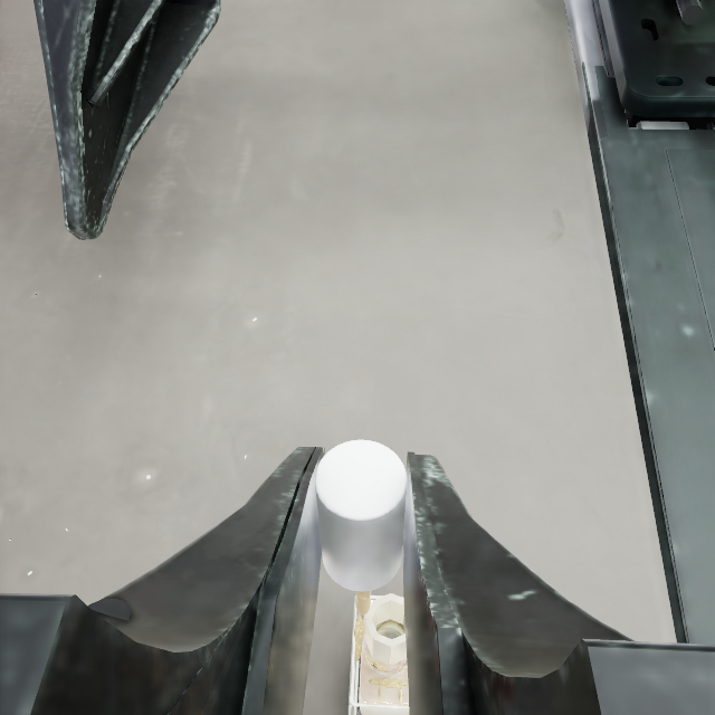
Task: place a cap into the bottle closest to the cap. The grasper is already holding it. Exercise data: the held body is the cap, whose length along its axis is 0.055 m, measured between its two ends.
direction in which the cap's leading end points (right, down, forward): [0.01, 0.63, 0.78]
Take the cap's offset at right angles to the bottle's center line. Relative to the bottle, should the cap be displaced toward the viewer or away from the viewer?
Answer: Toward the viewer
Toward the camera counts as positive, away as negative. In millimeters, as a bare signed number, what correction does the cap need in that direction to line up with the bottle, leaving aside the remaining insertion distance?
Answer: 1.6
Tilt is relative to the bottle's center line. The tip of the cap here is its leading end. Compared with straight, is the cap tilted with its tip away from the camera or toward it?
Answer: It's tilted with its tip toward the camera.
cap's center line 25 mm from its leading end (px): [362, 558]
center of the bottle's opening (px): [391, 619]
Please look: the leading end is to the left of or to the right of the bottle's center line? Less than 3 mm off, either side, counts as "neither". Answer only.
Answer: left
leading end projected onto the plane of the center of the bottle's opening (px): [363, 611]
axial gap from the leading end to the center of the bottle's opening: 1.3 mm
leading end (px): [363, 609]
